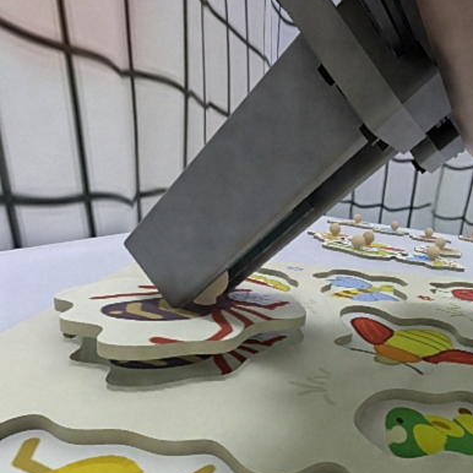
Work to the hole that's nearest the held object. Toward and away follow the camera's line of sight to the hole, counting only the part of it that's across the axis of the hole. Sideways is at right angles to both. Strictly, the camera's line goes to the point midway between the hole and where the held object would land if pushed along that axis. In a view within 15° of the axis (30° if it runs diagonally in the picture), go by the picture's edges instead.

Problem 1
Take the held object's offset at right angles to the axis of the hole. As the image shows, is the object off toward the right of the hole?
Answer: No

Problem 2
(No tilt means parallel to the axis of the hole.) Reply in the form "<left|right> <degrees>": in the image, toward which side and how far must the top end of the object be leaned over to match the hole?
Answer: left 2

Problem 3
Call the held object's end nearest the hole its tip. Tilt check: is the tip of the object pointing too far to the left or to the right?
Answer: left

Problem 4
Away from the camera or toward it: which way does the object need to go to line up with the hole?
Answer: away

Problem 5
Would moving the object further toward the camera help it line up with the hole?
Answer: No

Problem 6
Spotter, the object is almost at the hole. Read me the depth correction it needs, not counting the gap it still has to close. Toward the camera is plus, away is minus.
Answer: -3.7 mm
